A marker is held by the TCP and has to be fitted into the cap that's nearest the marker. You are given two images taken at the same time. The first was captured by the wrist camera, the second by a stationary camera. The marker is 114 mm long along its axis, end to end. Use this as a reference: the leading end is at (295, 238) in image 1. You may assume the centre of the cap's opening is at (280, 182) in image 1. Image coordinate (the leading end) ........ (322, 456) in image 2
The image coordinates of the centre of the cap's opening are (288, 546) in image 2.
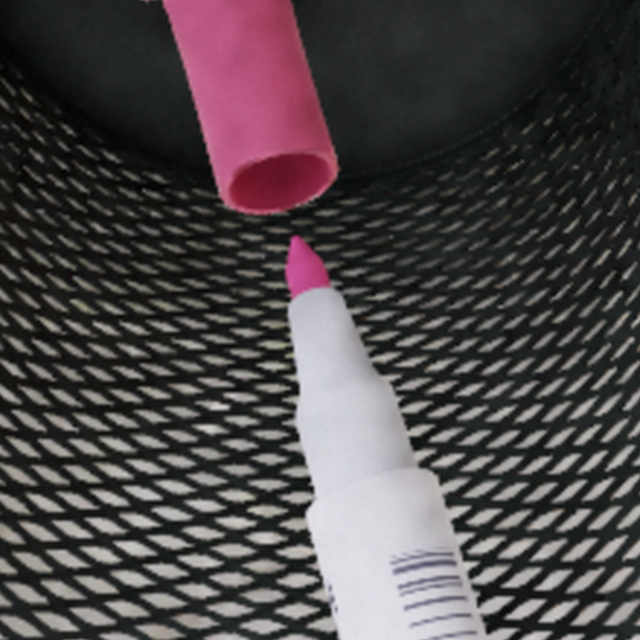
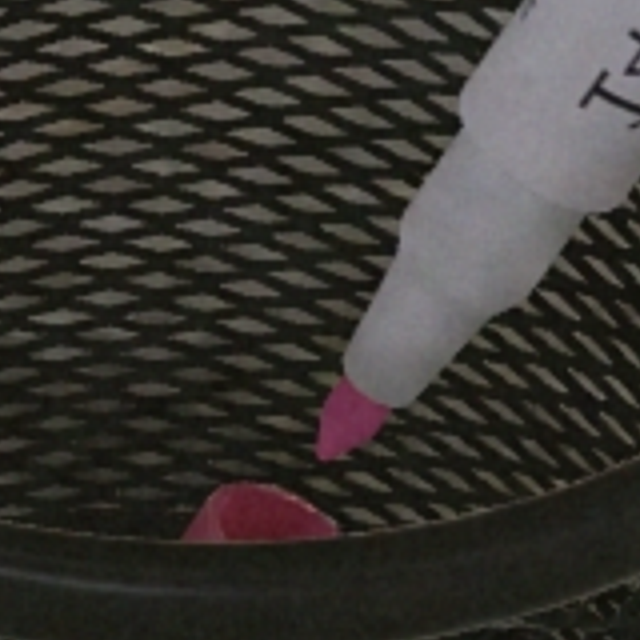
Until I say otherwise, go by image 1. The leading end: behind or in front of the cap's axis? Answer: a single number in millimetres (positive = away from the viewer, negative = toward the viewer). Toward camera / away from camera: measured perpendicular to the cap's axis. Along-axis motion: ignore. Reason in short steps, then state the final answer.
Image 1: leading end at (295, 238), cap at (280, 182)
Image 2: leading end at (322, 456), cap at (288, 546)
Let g be the gap along the axis, d the offset away from image 1's camera, and s the offset to the right in image 1
s ≈ 0.0 mm
In image 1 it looks 5.0 mm out along the axis: 0.87 g + 0.5 d = 5.0
In image 2 it looks -1.4 mm across the axis (right is positive): 0.89 d - 0.46 s = -1.4
Solving: g = 6.7 mm, d = -1.6 mm
Answer: -1.6
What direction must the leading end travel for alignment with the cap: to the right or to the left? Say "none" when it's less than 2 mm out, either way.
none
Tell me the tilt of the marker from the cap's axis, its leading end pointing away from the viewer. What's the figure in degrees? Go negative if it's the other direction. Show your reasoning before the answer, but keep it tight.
If it were straight, the marker would be seen about 62° from end-on
It's seen about 62° from end-on
Its tail end leans 62 - 62 = 0°
Answer: 0
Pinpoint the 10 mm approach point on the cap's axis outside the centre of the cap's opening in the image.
(307, 279)
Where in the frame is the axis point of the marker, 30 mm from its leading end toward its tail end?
(392, 565)
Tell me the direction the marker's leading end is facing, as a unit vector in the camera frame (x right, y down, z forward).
[-0.30, -0.85, 0.43]
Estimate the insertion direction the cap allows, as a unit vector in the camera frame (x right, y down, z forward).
[-0.29, -0.85, 0.44]
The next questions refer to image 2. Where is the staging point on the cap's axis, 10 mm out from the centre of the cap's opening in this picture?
(374, 424)
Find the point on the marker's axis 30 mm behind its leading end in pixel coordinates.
(596, 69)
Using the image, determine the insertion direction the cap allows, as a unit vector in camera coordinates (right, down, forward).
[-0.50, 0.71, 0.49]
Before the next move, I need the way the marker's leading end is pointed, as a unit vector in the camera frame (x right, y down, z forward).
[-0.50, 0.72, 0.48]
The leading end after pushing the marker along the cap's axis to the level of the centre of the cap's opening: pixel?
(265, 537)
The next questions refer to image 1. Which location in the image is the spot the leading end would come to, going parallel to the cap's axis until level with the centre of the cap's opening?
(277, 173)
